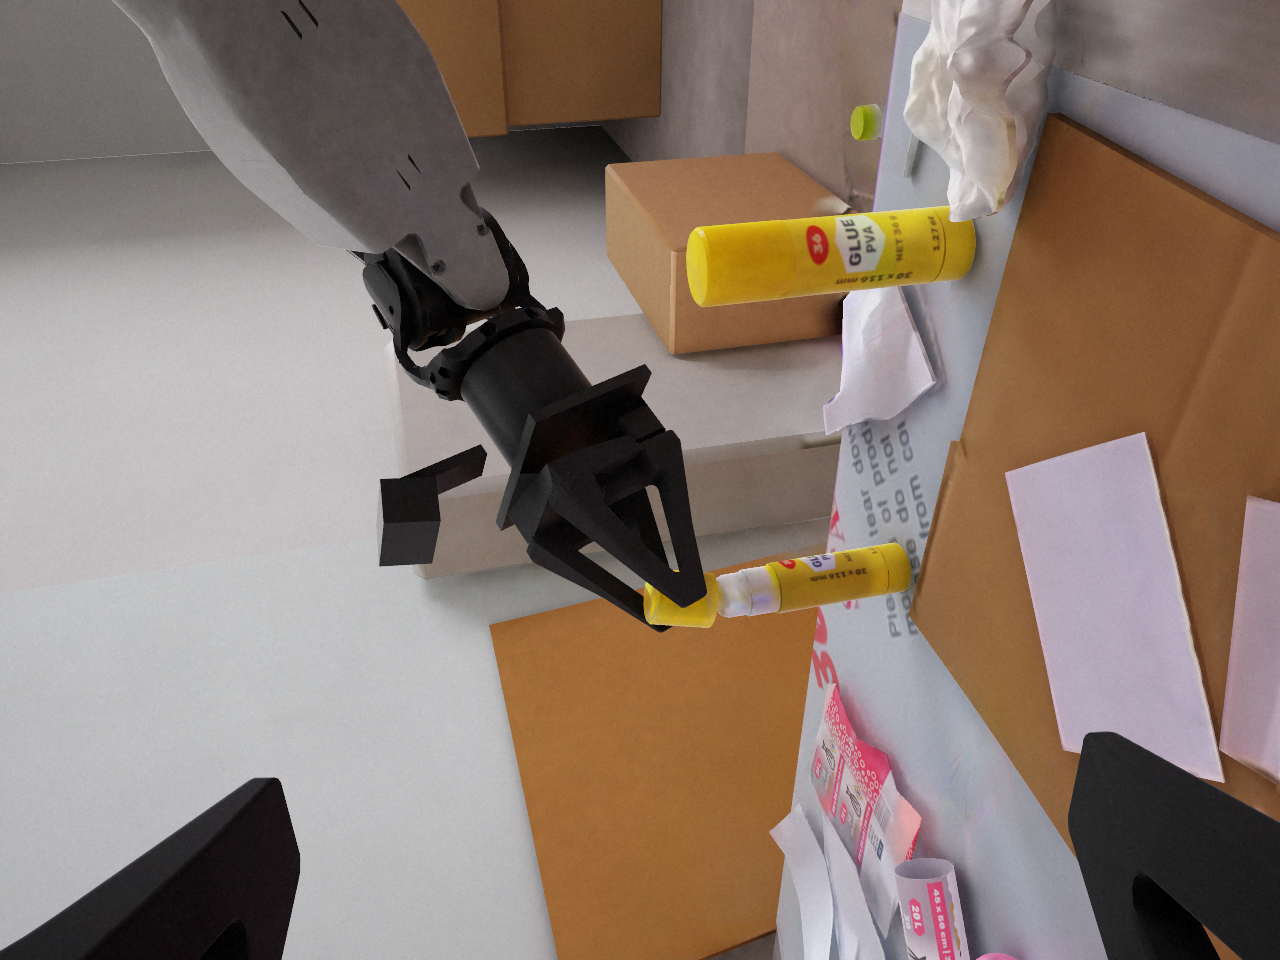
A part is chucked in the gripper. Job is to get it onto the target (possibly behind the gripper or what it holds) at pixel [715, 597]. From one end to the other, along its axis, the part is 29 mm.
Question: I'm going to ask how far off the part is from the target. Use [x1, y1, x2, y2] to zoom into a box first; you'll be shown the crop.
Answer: [620, 550, 740, 670]
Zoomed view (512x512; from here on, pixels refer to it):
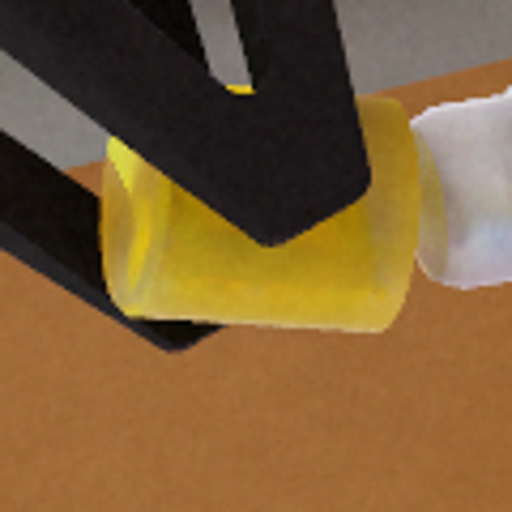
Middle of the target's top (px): [409, 204]
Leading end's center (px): [382, 215]
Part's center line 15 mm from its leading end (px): [252, 205]
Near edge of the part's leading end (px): [420, 210]
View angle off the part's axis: 72°
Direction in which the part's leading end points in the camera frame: [0.97, 0.10, 0.24]
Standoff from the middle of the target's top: 5.3 mm
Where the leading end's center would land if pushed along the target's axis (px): [427, 207]
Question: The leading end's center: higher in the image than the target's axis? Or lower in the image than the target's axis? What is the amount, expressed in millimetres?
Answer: 0.6 mm lower
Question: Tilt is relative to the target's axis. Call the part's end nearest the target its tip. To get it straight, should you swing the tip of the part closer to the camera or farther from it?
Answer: closer
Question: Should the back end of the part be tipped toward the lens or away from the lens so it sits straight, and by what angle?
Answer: Away from the lens, 4°
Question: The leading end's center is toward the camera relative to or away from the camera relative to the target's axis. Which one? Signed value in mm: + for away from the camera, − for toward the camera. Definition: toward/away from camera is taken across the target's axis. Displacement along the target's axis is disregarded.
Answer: -7.3
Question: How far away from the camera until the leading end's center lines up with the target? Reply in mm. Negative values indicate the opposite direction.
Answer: 7.3
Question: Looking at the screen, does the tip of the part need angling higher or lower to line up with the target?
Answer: Higher
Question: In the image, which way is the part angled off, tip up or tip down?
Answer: Tip down
